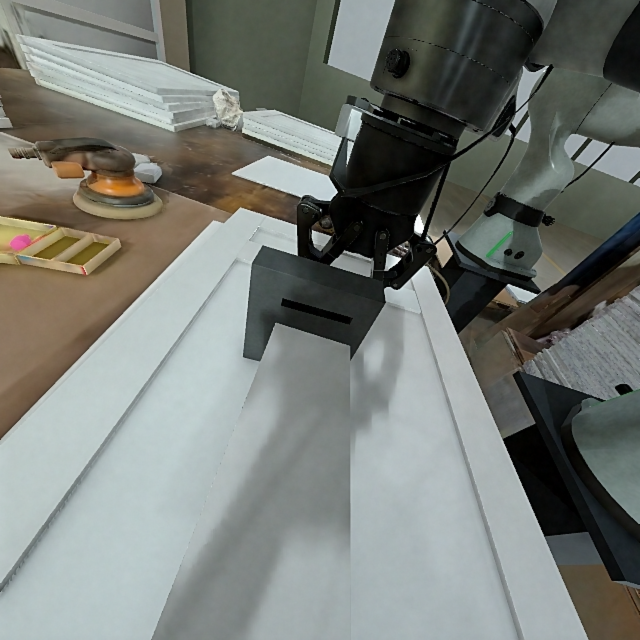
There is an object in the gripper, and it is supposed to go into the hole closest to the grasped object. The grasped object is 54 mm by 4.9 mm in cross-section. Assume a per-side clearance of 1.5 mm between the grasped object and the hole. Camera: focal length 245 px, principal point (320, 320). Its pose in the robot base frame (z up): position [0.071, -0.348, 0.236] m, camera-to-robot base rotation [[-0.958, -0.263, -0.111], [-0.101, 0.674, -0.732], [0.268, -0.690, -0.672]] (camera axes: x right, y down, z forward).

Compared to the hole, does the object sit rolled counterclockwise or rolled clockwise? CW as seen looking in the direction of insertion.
Clockwise
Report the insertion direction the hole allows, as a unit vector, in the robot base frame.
[0.00, -1.00, 0.00]
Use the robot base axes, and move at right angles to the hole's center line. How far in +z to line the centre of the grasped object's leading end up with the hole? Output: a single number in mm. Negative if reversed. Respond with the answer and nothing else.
-1.5
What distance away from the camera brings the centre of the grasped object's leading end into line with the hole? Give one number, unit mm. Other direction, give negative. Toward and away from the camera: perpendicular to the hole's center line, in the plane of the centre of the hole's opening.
+1.5
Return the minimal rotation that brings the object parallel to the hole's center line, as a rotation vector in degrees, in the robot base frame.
[-5, 0, 1]
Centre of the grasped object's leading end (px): (312, 336)
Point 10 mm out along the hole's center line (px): (315, 320)
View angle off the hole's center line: 41 deg
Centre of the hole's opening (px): (317, 311)
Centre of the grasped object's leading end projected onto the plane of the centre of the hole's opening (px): (317, 310)
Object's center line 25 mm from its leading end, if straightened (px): (307, 366)
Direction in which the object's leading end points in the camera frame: [0.10, -0.60, 0.79]
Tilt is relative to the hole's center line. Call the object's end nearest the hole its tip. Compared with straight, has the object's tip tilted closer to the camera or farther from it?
Farther from the camera.
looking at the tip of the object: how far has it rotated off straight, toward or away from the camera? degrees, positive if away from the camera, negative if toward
+5°
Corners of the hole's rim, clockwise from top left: (282, 298), (353, 318), (349, 324), (280, 305)
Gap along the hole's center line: 28.5 mm
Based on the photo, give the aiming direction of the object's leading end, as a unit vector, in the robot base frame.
[-0.02, -1.00, -0.09]
